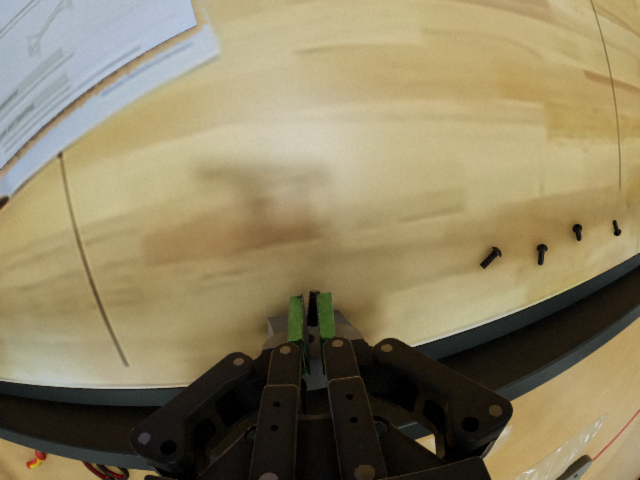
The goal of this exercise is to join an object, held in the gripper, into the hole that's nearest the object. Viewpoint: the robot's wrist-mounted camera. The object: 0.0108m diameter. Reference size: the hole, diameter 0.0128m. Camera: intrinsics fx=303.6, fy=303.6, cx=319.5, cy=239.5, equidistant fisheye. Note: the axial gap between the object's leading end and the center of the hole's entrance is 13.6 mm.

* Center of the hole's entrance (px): [304, 338]
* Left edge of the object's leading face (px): [303, 324]
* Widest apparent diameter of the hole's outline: 22 px
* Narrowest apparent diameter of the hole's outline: 12 px
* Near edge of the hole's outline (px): [303, 344]
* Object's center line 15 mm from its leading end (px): [314, 298]
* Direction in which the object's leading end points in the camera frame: [-0.08, 0.99, 0.11]
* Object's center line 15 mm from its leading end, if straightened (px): [313, 300]

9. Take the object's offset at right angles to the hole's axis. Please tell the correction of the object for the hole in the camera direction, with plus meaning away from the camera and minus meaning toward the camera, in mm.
+7.5 mm

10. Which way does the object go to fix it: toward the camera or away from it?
Away from the camera, 7.5 mm.

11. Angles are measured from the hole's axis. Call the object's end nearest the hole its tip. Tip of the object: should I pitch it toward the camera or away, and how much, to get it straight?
Away, 7°

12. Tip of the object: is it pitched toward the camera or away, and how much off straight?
Toward, 7°

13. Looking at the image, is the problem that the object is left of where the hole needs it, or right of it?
It's right of it.

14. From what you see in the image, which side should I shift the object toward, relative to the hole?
The left
